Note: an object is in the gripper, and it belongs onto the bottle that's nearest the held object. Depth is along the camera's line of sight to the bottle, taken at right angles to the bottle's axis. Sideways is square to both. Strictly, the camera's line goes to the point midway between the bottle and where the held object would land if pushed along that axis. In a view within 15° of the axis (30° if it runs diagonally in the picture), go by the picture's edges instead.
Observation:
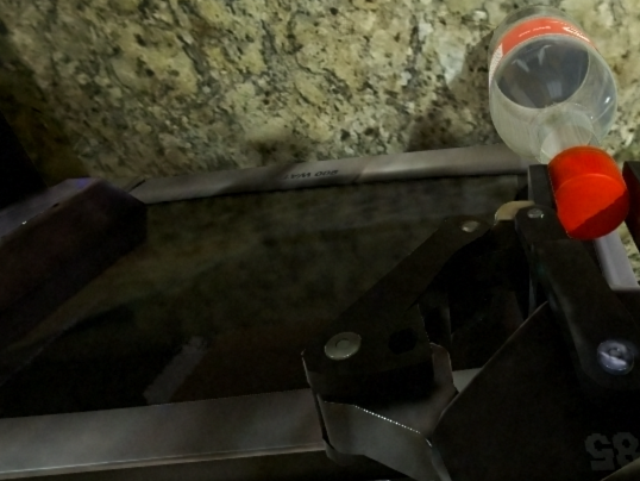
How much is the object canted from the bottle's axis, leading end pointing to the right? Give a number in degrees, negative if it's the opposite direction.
+1
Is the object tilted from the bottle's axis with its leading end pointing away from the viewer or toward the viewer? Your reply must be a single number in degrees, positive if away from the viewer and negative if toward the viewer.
-2
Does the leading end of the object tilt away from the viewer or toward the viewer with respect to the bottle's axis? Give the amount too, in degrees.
Toward, 2°
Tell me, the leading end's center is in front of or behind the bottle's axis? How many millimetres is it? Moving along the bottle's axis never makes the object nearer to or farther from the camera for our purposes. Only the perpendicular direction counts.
Behind, 3 mm
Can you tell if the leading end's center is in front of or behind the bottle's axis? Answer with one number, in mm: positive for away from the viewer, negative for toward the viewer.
+3
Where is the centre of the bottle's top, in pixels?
(565, 138)
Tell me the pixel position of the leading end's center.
(580, 180)
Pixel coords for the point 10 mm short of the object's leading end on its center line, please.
(585, 194)
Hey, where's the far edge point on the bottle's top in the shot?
(575, 168)
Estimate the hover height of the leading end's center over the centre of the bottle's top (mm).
35 mm
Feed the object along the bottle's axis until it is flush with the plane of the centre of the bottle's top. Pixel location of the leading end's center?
(568, 144)
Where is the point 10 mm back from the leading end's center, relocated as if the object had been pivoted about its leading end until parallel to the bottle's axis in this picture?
(585, 193)
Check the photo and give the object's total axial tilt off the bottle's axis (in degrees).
2°
